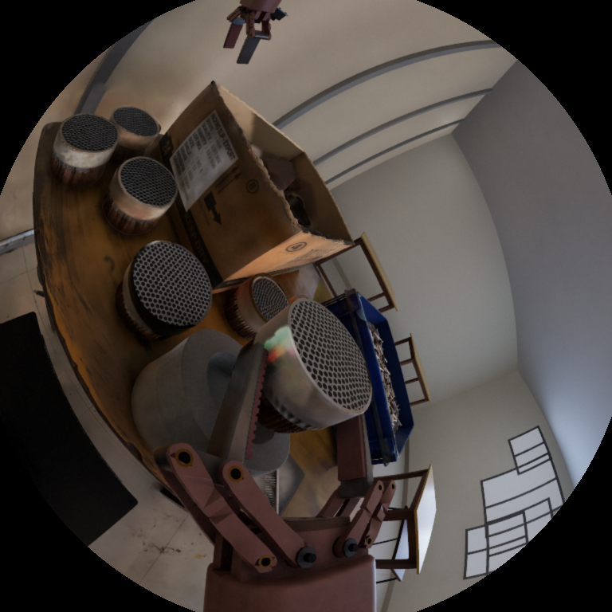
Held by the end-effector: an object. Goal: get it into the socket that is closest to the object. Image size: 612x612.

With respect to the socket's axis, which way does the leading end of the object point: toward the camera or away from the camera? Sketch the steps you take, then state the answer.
If it were straight, the object would be seen about 68° from end-on
It's seen about 48° from end-on
Its tail end leans 68 - 48 = 20° toward the camera, so its leading end points away from the camera
=> Away

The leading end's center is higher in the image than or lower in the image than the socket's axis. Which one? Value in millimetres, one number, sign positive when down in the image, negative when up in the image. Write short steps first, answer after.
Leading end at [275, 385], socket at [245, 396]
Gap along the axis ≈ 28.4 mm
Pushed straight in, it lands at [247, 401]
Its miss has a component of 5.4 px down in the image
Scale that way ≈ 1.26 px/mm
Offset = 5.4 / 1.26 = 4.3 mm
=> 4.3

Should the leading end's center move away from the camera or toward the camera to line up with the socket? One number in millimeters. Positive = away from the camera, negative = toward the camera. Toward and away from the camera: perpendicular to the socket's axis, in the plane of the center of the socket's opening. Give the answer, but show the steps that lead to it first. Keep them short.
Leading end at [275, 385], socket at [245, 396]
Gap along the axis ≈ 28.4 mm
Pushed straight in, it lands at [247, 401]
Its miss has a component of 0.6 px toward the camera
Scale that way ≈ 0.62 px/mm
Offset = 0.6 / 0.62 = 1.0 mm
=> 1.0

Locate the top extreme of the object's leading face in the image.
[251, 342]

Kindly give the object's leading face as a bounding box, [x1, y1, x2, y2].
[233, 343, 310, 433]

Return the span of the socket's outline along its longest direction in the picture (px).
103 px

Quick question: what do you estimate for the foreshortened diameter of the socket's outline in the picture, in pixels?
51 px

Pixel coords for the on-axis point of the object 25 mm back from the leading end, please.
[299, 372]

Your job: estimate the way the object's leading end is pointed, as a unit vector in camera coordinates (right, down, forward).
[-0.72, 0.56, 0.41]

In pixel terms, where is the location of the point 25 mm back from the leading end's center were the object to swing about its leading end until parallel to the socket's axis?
[303, 369]
